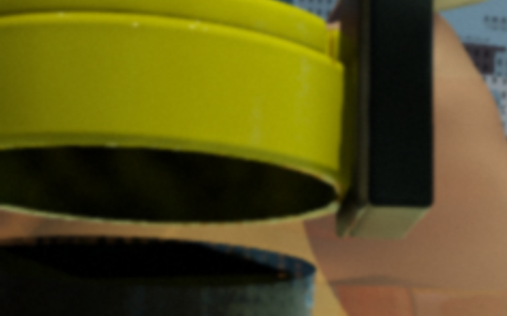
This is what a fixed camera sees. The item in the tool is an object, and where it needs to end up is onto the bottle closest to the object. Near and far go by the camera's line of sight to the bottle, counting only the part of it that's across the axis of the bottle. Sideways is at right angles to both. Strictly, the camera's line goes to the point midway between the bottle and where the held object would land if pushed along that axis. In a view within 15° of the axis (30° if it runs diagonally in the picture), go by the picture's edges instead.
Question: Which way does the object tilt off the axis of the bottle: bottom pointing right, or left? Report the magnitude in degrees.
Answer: 0.2° left
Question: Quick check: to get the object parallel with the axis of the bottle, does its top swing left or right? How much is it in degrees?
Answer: 0.2° left
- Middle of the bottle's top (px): (143, 257)
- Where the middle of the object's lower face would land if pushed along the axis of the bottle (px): (143, 256)
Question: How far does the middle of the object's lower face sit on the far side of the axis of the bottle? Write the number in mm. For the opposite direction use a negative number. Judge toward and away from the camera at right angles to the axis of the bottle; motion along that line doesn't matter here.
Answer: 0.9
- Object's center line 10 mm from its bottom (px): (153, 93)
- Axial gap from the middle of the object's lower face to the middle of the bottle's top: 6.8 mm
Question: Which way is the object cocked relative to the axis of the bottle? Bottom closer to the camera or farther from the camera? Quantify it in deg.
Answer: 17.8° closer
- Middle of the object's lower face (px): (147, 189)
